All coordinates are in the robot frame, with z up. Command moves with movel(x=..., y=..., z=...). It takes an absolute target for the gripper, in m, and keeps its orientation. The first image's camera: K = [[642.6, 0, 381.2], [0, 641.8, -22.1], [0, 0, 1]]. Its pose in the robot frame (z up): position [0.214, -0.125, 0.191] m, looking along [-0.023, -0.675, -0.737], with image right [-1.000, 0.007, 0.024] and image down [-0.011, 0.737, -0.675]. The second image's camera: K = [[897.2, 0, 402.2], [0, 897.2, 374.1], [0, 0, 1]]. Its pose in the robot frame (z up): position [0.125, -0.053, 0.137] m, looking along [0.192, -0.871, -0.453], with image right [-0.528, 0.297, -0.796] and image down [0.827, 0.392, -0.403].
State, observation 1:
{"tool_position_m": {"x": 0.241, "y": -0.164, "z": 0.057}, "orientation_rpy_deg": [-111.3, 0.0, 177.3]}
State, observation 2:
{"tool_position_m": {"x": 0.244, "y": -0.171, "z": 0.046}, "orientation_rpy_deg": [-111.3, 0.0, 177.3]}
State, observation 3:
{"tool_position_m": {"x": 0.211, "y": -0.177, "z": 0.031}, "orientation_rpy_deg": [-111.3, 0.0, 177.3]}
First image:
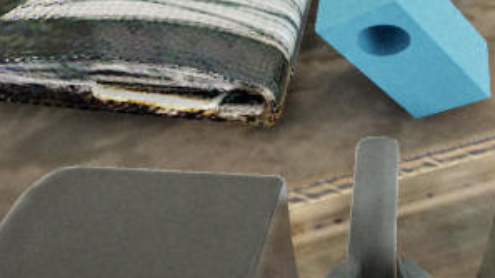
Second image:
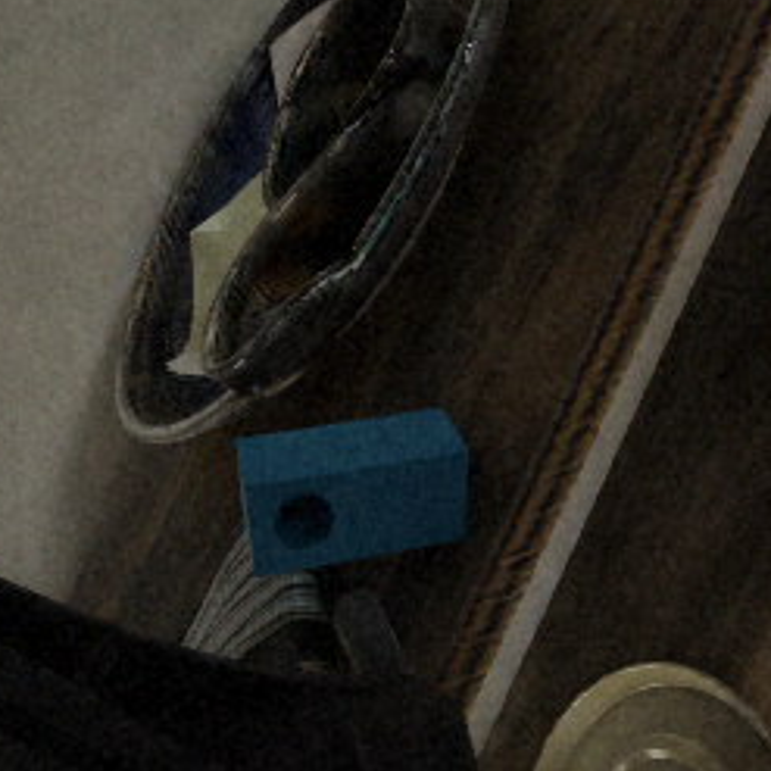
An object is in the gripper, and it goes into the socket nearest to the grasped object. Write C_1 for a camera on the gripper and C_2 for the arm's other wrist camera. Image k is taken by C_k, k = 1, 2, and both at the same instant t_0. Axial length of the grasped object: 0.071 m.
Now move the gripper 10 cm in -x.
movel(x=0.111, y=-0.177, z=0.031)
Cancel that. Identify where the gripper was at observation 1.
{"x": 0.241, "y": -0.164, "z": 0.057}
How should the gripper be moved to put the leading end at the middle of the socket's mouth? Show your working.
Now at {"x": 0.211, "y": -0.177, "z": 0.031}
Move by {"x": -0.001, "y": -0.028, "z": 0.007}
x: 0.211 - 0.001 = 0.210
y: -0.177 - 0.028 = -0.205
z: 0.031 + 0.007 = 0.038
Final answer: movel(x=0.210, y=-0.205, z=0.038)
